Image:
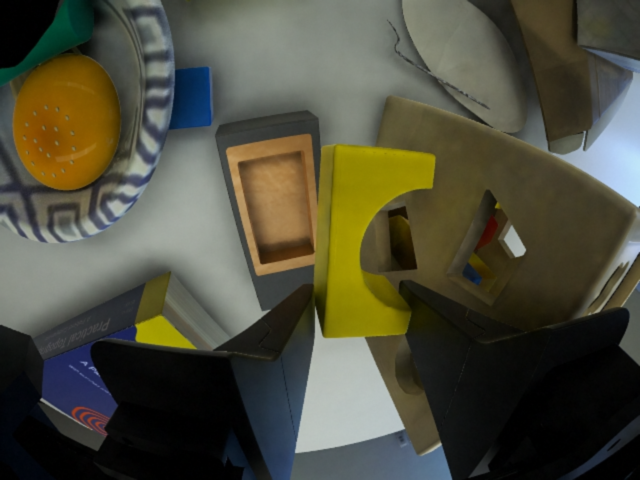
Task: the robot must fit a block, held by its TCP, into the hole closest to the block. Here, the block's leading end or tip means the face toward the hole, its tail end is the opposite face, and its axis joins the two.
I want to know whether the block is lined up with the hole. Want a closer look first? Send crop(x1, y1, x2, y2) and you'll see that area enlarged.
crop(180, 70, 490, 380)
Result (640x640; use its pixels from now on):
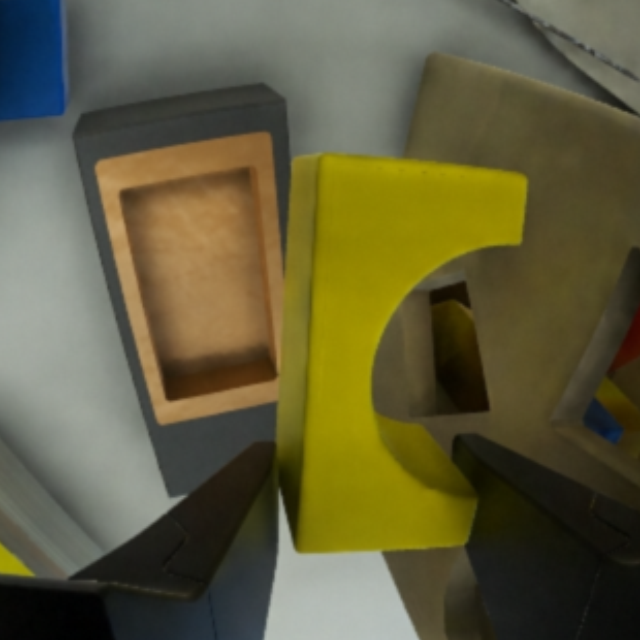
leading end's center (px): (360, 325)
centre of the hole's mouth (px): (205, 294)
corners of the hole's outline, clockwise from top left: (117, 189), (256, 165), (278, 379), (166, 402)
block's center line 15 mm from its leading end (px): (381, 350)
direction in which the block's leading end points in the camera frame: [-0.11, -0.31, 0.94]
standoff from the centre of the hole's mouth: 44.4 mm
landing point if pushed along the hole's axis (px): (299, 232)
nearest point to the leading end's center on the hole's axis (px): (235, 404)
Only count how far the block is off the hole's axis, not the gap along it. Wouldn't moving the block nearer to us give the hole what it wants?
No
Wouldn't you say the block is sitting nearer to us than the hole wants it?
Yes
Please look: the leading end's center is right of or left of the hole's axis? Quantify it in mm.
27.8 mm right
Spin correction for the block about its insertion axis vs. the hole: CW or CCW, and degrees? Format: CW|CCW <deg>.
CCW 11
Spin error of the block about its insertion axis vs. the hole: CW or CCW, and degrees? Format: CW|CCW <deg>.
CW 11
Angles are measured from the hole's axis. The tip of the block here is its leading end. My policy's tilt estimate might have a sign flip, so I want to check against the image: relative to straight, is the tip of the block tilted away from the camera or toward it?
The tip is tilted away from the camera.
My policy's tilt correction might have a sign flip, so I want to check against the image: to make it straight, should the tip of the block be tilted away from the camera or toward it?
The tip should be tilted toward the camera.
